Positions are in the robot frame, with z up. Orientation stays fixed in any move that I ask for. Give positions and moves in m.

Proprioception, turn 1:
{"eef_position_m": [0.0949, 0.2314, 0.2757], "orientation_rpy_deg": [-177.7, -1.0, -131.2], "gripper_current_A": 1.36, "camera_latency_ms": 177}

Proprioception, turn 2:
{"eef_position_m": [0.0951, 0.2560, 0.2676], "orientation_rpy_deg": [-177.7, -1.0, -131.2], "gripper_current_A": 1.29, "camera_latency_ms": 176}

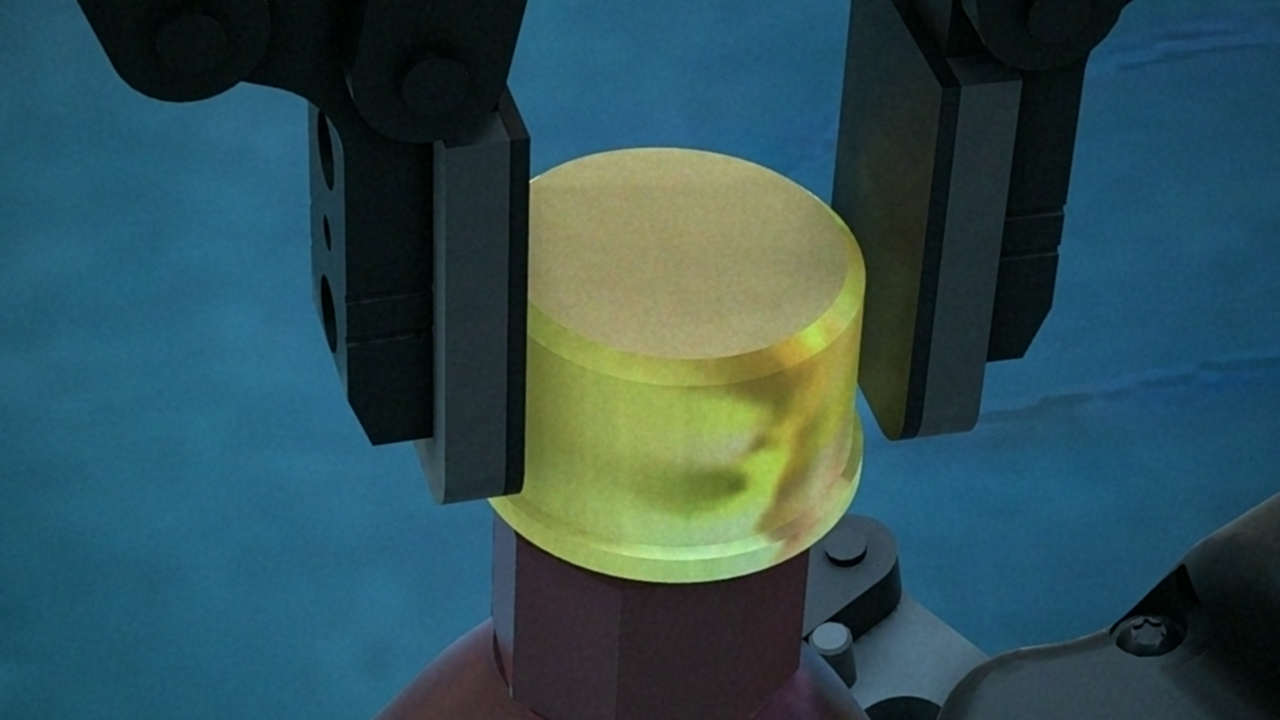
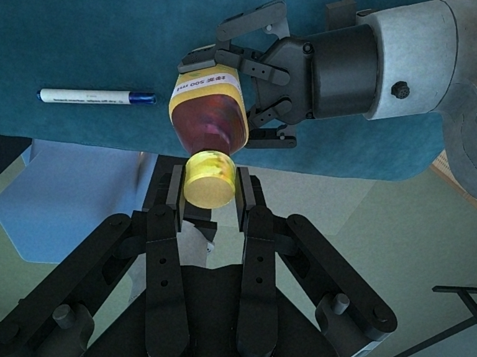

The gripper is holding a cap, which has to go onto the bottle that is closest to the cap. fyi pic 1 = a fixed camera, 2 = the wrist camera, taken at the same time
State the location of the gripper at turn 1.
[0.0949, 0.2314, 0.2757]
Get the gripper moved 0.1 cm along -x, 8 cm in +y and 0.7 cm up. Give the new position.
[0.0941, 0.3360, 0.2746]
